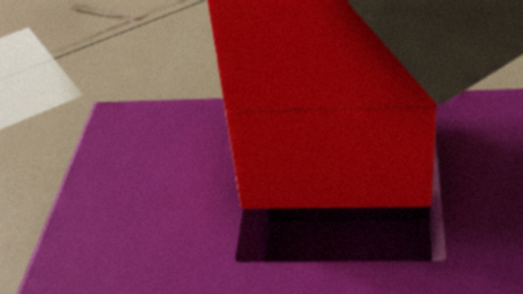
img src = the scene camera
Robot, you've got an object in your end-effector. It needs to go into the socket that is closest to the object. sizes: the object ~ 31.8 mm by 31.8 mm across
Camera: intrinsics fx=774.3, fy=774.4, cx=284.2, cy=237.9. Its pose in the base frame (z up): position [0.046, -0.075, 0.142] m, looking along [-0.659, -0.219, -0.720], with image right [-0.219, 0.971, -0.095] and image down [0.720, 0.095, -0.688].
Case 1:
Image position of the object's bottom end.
(338, 152)
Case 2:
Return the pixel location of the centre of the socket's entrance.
(341, 189)
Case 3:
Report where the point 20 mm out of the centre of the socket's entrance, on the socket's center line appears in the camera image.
(336, 99)
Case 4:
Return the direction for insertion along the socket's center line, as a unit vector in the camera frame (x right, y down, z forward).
[0.09, 0.69, 0.72]
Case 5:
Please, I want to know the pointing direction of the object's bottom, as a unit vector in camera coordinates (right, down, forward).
[0.09, 0.75, 0.66]
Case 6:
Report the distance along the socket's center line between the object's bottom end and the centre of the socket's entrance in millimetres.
5 mm
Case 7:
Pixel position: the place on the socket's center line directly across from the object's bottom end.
(340, 169)
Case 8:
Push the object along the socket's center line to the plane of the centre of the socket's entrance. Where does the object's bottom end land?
(339, 172)
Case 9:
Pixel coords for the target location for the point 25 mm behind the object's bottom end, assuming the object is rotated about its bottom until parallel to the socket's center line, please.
(331, 30)
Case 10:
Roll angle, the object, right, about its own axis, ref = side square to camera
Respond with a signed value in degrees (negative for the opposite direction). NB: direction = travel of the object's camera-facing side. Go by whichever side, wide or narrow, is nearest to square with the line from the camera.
-4.1
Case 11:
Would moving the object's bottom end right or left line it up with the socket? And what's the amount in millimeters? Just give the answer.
0 mm
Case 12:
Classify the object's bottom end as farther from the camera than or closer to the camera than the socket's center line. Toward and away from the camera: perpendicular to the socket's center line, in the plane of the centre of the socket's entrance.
farther
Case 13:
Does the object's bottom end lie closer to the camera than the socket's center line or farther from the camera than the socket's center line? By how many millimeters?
farther, 5 mm
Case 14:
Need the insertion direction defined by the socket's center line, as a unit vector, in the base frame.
[0.00, 0.00, -1.00]
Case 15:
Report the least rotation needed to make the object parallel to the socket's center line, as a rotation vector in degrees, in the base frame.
[-1, 5, 0]
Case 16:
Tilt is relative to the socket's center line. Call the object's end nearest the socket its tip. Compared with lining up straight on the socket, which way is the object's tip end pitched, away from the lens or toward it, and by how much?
Toward the lens, 5.0°
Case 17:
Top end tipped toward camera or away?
away
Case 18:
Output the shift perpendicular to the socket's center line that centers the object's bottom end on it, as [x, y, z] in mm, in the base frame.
[4.5, 1.1, 0.0]
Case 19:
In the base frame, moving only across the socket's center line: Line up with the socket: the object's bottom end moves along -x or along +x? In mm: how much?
+x, 4 mm
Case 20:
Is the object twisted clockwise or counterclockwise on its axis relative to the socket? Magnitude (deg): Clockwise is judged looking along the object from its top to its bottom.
clockwise, 0.4°
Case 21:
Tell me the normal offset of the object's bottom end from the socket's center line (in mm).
5 mm
